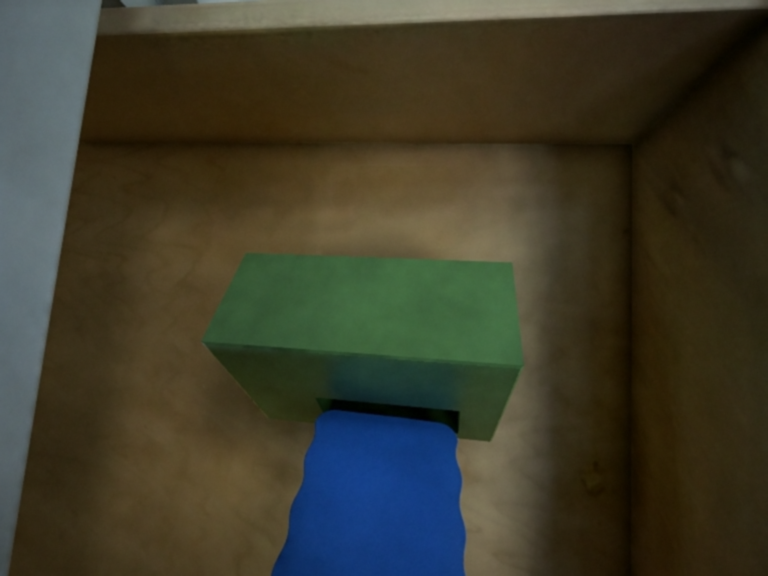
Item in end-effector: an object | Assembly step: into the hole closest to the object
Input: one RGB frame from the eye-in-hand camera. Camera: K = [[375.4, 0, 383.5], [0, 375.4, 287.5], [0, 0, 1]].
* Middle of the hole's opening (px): (388, 416)
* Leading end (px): (386, 432)
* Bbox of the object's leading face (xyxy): [327, 406, 451, 457]
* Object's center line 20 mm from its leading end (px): (381, 483)
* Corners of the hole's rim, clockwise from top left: (314, 397), (462, 411), (458, 433), (327, 420)
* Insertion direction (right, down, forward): [0.13, -0.77, 0.62]
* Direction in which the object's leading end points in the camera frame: [0.10, -0.55, 0.83]
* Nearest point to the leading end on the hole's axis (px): (387, 428)
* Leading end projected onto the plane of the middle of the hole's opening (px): (388, 421)
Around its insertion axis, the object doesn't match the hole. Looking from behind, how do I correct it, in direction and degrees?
Counter-clockwise by 7°
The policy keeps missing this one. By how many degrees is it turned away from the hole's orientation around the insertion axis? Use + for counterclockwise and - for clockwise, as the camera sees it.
-7°
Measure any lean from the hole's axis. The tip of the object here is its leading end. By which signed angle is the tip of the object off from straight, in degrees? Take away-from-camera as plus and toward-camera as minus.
+18°
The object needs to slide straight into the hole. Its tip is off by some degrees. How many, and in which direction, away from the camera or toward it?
18 degrees, away from the camera.
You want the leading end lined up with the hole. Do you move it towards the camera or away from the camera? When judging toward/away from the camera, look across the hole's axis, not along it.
Towards
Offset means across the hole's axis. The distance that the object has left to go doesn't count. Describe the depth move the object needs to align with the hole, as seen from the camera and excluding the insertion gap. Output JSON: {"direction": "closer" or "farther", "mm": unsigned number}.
{"direction": "closer", "mm": 6}
